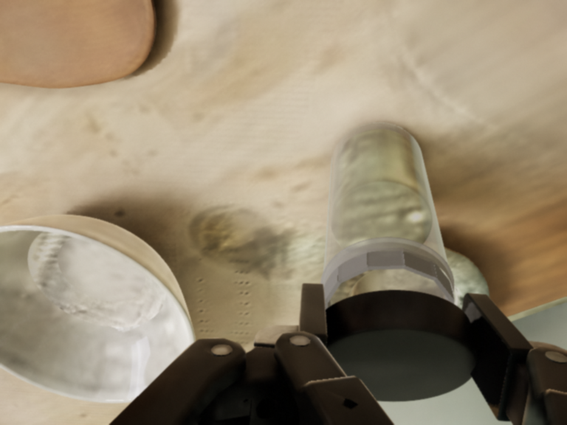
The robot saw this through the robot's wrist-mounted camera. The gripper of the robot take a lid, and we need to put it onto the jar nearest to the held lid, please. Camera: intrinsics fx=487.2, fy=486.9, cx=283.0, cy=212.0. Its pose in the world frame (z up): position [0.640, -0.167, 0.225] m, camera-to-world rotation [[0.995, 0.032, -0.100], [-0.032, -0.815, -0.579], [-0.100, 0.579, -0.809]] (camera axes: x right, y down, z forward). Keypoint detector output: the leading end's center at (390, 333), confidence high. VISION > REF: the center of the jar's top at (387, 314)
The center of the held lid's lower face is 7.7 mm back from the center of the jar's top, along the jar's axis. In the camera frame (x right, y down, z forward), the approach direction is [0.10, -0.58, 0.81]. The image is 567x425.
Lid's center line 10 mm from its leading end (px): (392, 361)
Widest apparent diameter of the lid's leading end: 157 px
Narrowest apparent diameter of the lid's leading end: 79 px
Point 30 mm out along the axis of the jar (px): (395, 391)
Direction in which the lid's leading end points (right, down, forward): [0.07, -0.73, 0.68]
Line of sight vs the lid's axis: 60°
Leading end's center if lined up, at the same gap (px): (389, 331)
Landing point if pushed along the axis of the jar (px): (388, 315)
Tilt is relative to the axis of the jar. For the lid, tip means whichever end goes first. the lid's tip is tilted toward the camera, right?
yes
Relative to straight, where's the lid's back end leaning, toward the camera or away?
It's leaning away from the camera.
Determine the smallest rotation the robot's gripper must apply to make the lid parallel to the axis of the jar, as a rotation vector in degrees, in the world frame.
[-11, -1, 0]
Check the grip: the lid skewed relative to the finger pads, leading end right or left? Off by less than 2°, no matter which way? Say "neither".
neither
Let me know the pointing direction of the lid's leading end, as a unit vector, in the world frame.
[-0.02, 0.19, -0.98]
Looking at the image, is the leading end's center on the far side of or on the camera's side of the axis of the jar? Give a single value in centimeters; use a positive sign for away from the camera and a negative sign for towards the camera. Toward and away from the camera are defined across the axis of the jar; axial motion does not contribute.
0.1
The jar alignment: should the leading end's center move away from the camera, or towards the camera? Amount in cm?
0.1 cm towards
